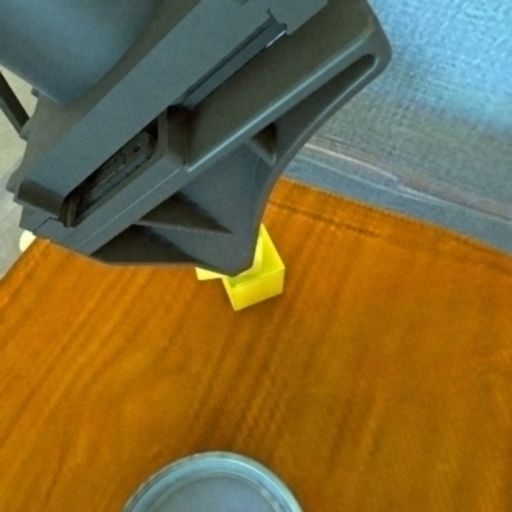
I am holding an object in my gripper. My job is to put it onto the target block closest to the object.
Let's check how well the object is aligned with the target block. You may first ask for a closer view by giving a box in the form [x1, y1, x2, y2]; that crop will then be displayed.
[110, 140, 330, 360]
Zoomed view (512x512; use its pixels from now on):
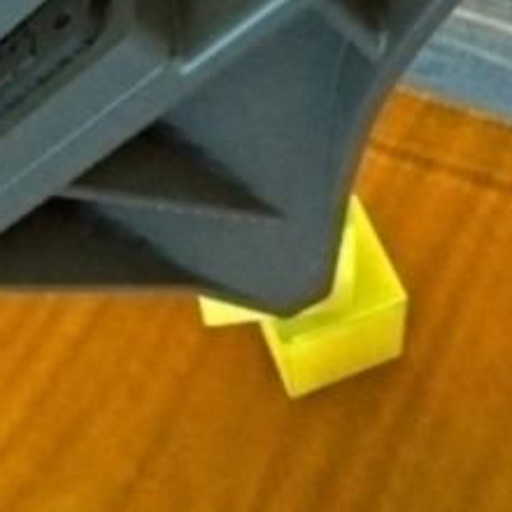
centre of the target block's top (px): (320, 265)
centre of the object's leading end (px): (275, 260)
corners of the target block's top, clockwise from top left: (234, 234), (355, 191), (410, 298), (282, 347)
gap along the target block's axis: 6 mm
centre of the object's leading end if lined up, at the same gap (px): (319, 251)
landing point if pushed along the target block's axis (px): (277, 275)
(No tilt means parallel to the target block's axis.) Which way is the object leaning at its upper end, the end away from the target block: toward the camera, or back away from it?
Back away from it
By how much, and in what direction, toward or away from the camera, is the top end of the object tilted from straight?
4° away from the camera
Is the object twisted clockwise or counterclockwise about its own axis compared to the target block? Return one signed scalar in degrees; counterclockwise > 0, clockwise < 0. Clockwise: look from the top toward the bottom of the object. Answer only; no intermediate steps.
-15
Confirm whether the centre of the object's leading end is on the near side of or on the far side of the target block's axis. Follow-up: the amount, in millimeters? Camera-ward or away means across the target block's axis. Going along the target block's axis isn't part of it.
near side, 1 mm
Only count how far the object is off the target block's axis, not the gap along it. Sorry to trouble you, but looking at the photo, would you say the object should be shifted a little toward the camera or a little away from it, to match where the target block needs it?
away
